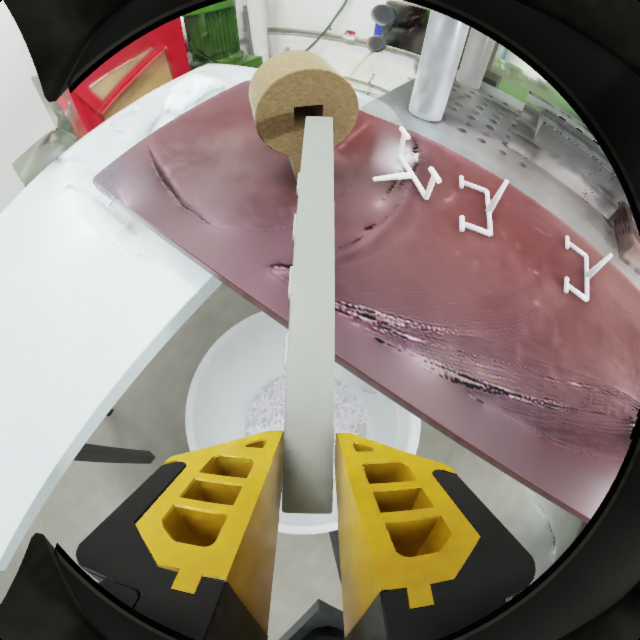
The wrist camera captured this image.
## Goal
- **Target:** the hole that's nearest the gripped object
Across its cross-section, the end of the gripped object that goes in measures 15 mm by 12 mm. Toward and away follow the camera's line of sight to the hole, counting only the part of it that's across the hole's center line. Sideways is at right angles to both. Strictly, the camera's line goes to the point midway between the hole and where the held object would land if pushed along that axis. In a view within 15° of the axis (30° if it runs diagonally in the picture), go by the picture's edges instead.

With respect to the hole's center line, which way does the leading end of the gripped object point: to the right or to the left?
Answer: right

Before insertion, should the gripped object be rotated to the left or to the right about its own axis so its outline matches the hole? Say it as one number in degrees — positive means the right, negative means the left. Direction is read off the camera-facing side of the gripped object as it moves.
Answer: 0

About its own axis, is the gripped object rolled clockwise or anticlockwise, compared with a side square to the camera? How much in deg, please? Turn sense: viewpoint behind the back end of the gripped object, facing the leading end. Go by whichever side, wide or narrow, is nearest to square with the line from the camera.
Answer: 0°
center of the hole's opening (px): [308, 115]
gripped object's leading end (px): [318, 124]
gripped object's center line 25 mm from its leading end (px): [317, 149]
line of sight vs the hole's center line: 31°
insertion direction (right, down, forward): [-0.25, -0.88, 0.39]
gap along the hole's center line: 13.0 mm
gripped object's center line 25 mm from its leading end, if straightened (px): [331, 147]
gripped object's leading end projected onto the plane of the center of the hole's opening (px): [313, 114]
